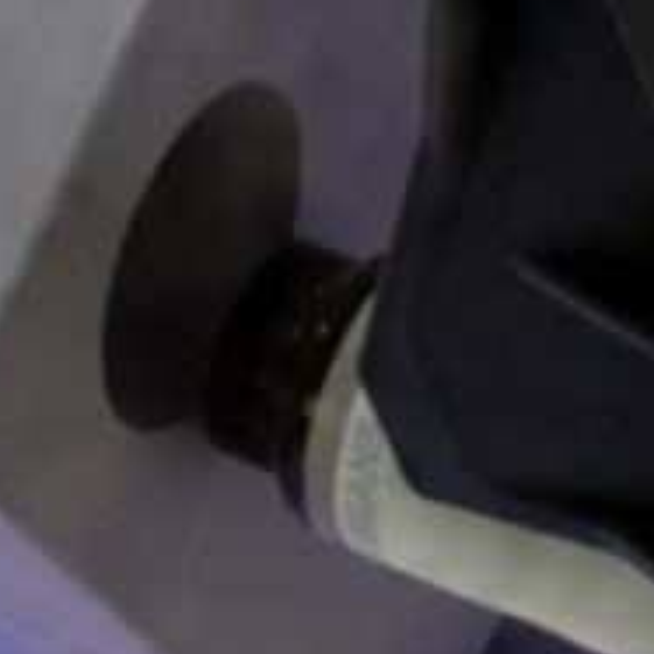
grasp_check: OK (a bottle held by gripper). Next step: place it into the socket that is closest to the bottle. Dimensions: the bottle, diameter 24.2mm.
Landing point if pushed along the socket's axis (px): [235, 335]
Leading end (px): [267, 347]
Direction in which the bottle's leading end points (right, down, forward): [-0.82, -0.35, 0.45]
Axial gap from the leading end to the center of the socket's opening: 2.9 mm
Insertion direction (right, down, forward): [-0.83, -0.34, 0.45]

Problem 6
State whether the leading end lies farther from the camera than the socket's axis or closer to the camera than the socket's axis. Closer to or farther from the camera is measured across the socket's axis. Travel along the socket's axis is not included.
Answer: Farther

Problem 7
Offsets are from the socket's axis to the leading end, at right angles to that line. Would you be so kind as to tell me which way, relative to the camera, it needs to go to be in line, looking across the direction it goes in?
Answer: Toward the camera
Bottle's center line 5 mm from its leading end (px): [321, 369]
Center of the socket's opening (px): [203, 258]
